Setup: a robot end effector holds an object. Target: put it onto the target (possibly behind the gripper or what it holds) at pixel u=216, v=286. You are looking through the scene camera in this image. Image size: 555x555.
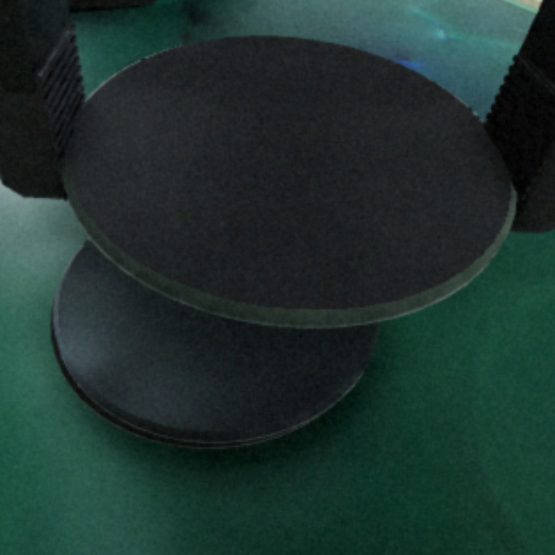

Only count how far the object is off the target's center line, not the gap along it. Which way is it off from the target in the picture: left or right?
Right

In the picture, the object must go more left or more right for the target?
More left

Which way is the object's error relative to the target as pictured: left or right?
Right

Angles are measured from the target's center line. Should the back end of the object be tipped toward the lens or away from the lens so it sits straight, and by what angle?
Away from the lens, 5.2°

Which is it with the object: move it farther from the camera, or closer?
Move it farther from the camera, 2 mm.

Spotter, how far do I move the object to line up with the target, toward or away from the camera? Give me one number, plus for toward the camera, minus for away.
-2 mm

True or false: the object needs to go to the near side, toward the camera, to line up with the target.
False
